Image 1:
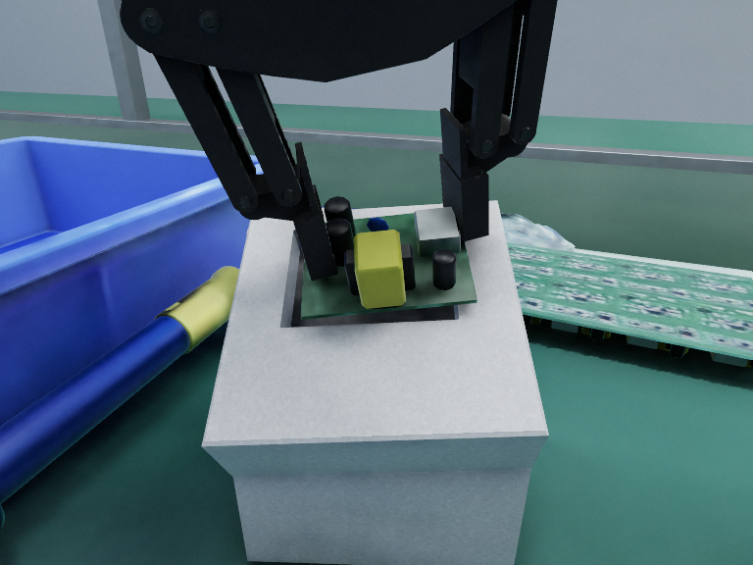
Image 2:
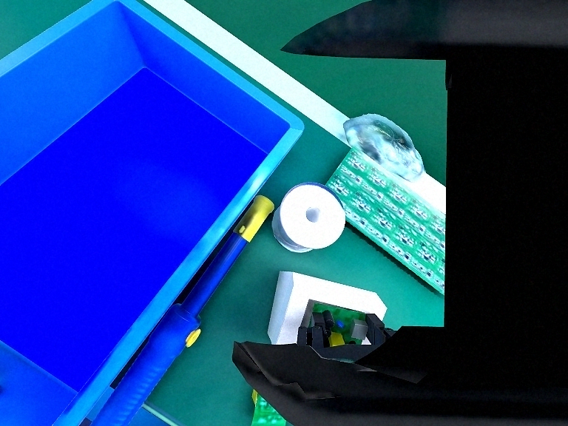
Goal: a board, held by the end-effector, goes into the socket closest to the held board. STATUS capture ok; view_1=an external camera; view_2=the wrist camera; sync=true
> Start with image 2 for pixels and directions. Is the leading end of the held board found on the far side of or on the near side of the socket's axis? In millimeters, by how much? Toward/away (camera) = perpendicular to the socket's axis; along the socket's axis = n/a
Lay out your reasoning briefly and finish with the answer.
Image 2: leading end at (336, 327), socket at (330, 324)
Image 1: leading end at (384, 261), socket at (369, 270)
Let g be the gap along the axis, d the offset away from image 2's camera, and s the offset to the right in image 2
s ≈ 4.6 mm
In image 2 it looks 3.0 mm out along the axis: 0.62 g + 0.78 d - 0.01 s = 3.0
In image 1 it looks 1.9 mm out along the axis: 0.63 g - 0.7 d + 0.34 s = 1.9
Solving: g = 2.6 mm, d = 1.8 mm
Final answer: far side, 1.8 mm
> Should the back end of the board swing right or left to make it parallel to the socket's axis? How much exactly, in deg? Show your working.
Leading end at (336, 327)
10 mm back along its center line: (339, 335)
If it were straight, that would be at (339, 335)
The difference has a component of 0.1 px left
At about 1.25 px/mm, that's 0.1 / 1.25 = 0.1 mm
Its back end leans asin(0.1 / 10) = 1° that way, so its leading end points right
Final answer: right, 1°
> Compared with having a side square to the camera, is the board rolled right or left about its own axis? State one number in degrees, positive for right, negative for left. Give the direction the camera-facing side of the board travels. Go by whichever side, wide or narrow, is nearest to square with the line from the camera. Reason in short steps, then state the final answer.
Across its leading end, its midline runs from (309, 321) to (364, 332)
Square to the camera, that would run from (309, 334) to (364, 319)
So it's rolled about 31° right
Final answer: 31
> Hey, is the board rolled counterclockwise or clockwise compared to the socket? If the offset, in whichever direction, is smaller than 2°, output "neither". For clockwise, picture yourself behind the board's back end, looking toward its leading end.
counterclockwise
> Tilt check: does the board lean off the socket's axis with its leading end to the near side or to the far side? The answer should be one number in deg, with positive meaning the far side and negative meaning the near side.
1
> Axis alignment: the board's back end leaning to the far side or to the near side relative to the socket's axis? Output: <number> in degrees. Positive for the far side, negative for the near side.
-1
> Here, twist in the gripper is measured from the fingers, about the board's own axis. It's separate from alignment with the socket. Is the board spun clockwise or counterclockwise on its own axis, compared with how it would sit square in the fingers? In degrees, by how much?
clockwise, 11°
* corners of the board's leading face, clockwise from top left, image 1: (307, 226), (457, 211), (477, 303), (301, 320)
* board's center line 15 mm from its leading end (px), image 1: (380, 225)
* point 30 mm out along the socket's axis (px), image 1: (357, 195)
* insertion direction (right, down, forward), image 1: [0.08, 0.61, 0.79]
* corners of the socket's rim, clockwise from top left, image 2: (308, 298), (365, 312), (351, 349), (296, 336)
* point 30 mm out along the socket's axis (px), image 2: (338, 352)
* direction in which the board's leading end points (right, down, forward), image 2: [0.01, -0.18, 0.98]
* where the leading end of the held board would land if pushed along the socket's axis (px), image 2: (336, 325)
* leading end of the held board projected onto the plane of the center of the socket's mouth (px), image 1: (385, 267)
